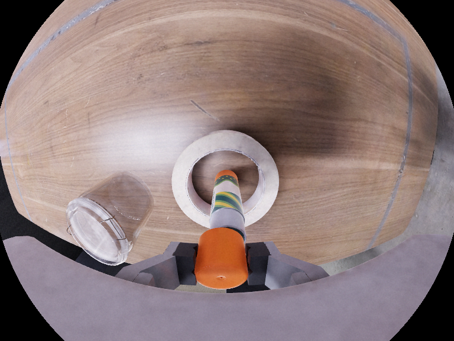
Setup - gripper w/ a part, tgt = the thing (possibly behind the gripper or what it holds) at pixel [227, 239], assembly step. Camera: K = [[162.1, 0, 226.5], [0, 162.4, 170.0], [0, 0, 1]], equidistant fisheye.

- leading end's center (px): (221, 243)
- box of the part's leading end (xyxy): [198, 227, 243, 257]
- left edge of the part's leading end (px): (198, 243)
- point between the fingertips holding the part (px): (222, 253)
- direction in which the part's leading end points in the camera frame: [-0.02, -0.37, 0.93]
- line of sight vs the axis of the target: 44.4°
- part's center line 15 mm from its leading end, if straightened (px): (220, 263)
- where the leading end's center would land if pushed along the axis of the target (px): (221, 234)
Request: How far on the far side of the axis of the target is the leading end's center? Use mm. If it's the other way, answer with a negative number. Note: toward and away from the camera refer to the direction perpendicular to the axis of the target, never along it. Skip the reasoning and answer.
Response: -5
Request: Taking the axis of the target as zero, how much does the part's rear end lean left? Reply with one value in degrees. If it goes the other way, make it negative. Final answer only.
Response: -0.8
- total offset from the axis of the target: 6 mm
